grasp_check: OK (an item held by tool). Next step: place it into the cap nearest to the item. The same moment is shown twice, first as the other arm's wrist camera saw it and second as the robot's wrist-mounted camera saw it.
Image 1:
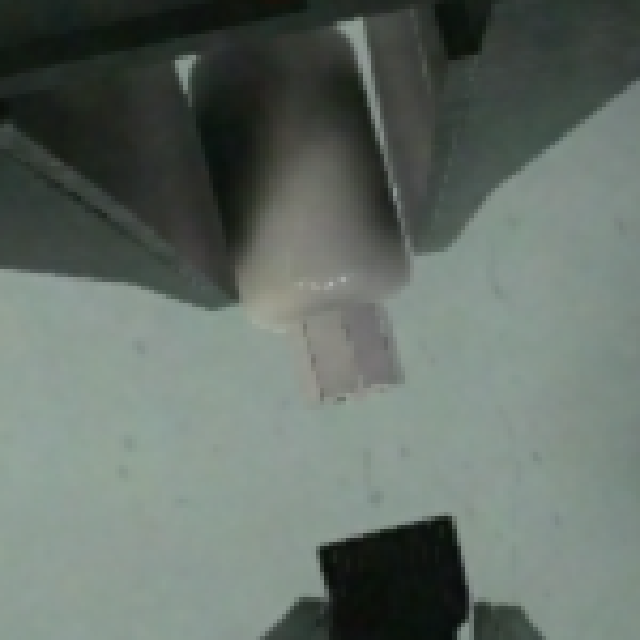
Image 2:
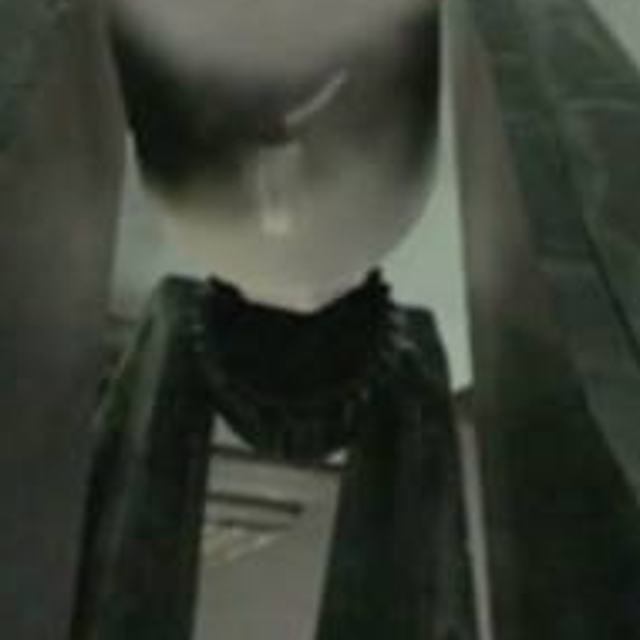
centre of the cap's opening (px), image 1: [383, 530]
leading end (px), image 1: [355, 395]
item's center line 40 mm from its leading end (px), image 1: [270, 65]
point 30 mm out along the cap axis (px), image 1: [323, 275]
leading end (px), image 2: [297, 235]
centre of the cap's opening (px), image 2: [296, 316]
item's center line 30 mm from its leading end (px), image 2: [275, 19]
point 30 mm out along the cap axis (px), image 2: [285, 135]
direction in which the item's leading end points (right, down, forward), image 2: [0.03, 0.58, 0.81]
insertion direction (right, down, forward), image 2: [0.01, 0.58, 0.82]
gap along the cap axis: 15.5 mm
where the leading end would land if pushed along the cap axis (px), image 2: [302, 321]
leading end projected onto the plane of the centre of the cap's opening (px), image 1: [387, 529]
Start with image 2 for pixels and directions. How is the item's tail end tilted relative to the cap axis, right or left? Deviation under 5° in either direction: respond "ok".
ok
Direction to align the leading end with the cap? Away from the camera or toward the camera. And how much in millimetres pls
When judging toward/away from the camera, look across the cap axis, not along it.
away, 0.4 mm
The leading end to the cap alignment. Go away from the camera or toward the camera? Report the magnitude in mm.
away, 0.4 mm
